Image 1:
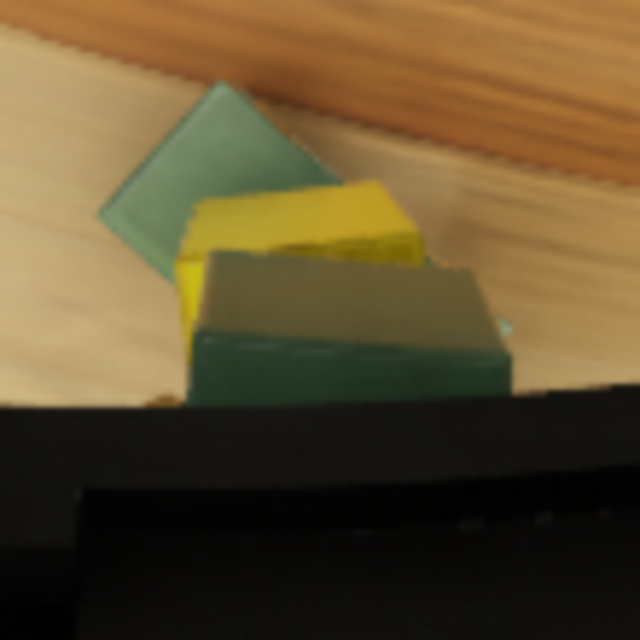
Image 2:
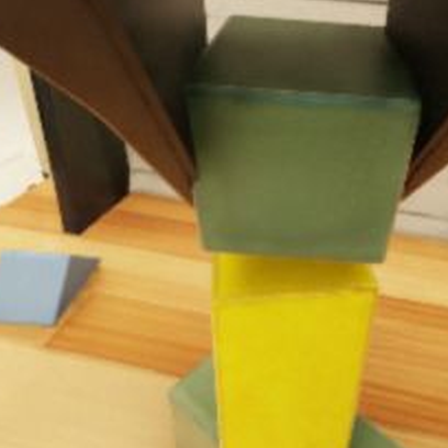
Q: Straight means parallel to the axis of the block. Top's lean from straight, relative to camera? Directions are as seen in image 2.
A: 8° toward the camera.

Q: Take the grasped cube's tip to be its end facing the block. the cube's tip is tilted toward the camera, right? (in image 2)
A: no

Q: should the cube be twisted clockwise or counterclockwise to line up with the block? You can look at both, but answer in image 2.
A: counterclockwise

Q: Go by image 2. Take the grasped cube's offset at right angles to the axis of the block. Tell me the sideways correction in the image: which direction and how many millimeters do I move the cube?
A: Left, 1.7 mm

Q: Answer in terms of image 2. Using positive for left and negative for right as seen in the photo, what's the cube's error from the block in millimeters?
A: -1.7 mm
